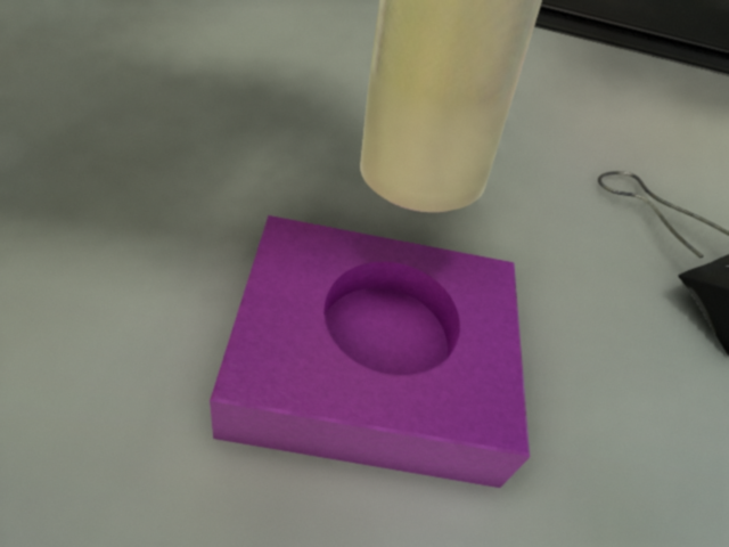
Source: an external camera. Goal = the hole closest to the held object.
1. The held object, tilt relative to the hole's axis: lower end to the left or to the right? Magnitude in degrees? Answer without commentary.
Right, 5°
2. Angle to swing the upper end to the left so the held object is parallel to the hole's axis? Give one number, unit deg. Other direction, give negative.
-5
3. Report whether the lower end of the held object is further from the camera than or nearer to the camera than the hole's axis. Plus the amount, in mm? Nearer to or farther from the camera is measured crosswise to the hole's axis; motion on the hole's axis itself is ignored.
Further, 23.6 mm
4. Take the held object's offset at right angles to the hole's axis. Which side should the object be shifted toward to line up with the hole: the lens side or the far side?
the lens side
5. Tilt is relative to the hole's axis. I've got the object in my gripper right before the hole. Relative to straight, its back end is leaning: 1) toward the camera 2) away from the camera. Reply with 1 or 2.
2
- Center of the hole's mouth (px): (392,314)
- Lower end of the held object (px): (421,181)
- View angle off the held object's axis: 58°
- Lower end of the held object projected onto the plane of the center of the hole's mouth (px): (401,246)
